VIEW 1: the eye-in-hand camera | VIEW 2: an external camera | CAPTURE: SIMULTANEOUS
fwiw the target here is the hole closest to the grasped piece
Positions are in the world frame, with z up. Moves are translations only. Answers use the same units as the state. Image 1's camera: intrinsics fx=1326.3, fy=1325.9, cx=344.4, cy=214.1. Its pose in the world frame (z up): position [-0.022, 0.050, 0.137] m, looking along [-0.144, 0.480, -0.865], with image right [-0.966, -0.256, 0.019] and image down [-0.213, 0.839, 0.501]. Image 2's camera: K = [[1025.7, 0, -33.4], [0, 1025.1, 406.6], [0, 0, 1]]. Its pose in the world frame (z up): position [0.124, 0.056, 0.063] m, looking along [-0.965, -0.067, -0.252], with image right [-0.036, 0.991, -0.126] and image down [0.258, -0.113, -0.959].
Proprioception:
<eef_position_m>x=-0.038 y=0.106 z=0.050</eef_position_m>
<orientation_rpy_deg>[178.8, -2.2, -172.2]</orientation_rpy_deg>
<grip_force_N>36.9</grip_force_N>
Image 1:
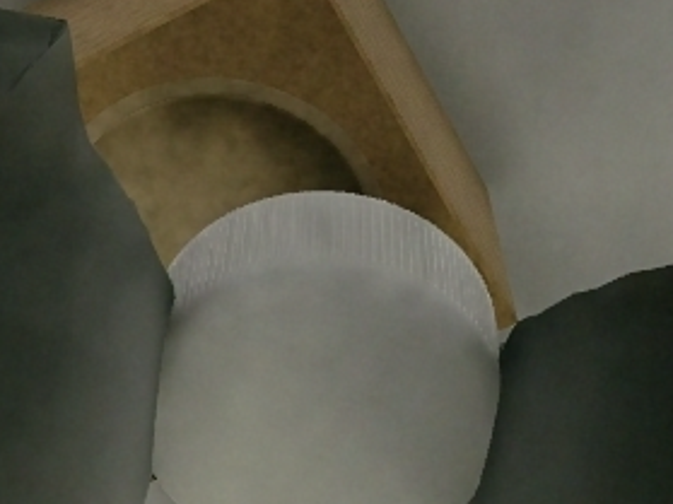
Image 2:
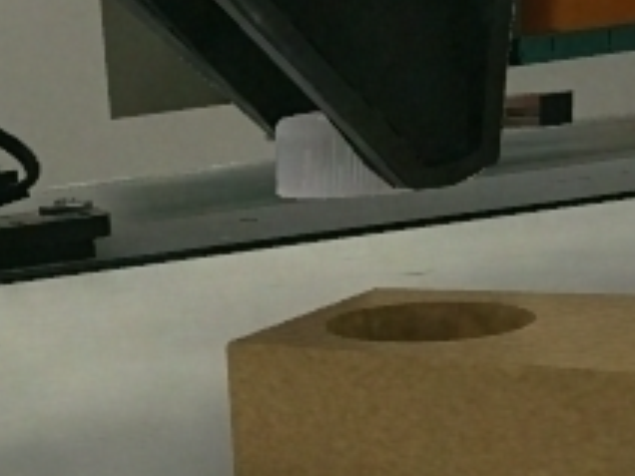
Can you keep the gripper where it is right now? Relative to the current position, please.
x=0.000 y=0.000 z=0.000
